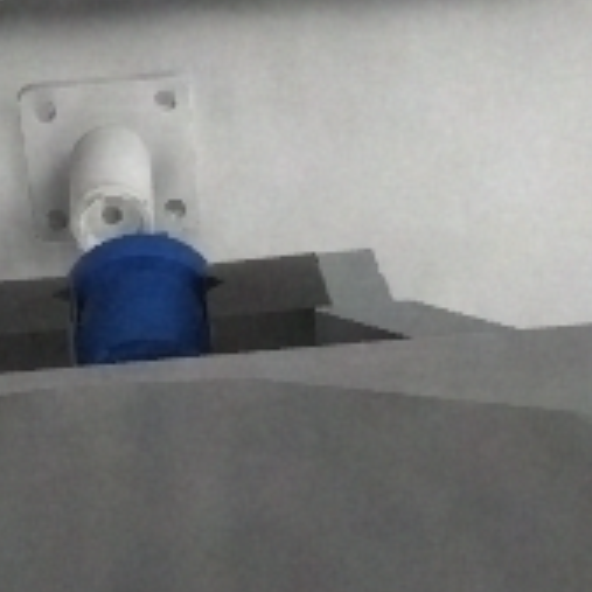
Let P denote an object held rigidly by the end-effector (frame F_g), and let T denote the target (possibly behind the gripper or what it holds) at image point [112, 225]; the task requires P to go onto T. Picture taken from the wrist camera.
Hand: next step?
Swing the object's tail end 9 degrees toward the viewer, pivoting on its leading end. Shift the object 2.4 mm to the left and 4.2 mm away from the viewer. Then guide it straight on.
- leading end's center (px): (140, 293)
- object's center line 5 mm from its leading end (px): (143, 328)
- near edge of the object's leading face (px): (138, 229)
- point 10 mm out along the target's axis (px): (113, 273)
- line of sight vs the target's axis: 27 degrees
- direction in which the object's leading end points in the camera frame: [-0.05, -0.63, 0.78]
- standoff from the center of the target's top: 21.7 mm
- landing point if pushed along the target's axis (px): (135, 185)
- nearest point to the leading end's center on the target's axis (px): (115, 335)
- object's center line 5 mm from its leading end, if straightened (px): (142, 320)
